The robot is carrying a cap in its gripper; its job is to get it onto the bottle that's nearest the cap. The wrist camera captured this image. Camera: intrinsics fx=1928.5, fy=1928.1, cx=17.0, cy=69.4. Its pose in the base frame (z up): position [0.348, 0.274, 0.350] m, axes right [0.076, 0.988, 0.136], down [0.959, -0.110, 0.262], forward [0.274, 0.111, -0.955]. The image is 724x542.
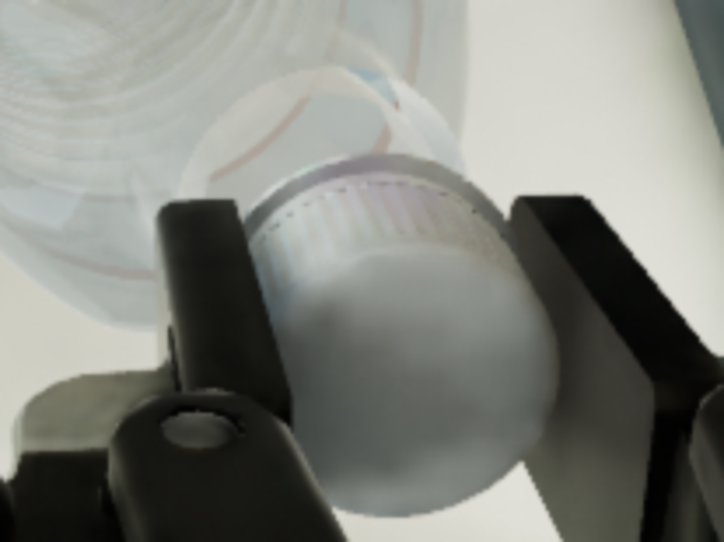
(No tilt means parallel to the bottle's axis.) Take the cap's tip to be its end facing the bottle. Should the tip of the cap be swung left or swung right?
It should be swung left.
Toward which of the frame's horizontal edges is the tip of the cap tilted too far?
Toward the top edge
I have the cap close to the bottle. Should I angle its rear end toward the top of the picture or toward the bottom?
Top
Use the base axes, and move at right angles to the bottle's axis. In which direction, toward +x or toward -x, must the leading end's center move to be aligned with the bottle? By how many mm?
-x, 6.6 mm
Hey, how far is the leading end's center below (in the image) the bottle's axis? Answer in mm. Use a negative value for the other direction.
6.4
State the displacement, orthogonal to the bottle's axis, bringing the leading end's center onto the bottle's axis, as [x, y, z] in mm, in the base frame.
[-6.6, -2.6, 0.0]
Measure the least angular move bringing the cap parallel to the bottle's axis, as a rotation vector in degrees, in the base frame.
[-7, -4, 0]
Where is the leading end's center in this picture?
(366, 294)
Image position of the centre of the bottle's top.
(323, 213)
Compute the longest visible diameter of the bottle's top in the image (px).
252 px
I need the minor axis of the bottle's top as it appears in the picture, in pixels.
228 px
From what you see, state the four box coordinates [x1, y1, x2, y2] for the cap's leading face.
[210, 150, 522, 431]
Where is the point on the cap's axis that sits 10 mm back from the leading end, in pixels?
(388, 349)
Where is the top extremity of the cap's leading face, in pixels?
(376, 149)
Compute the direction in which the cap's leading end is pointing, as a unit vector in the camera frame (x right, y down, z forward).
[-0.01, -0.34, 0.94]
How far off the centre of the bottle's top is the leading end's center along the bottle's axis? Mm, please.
3.6 mm
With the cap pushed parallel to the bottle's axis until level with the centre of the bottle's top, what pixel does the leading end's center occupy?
(353, 279)
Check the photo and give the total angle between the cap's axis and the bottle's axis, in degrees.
8°
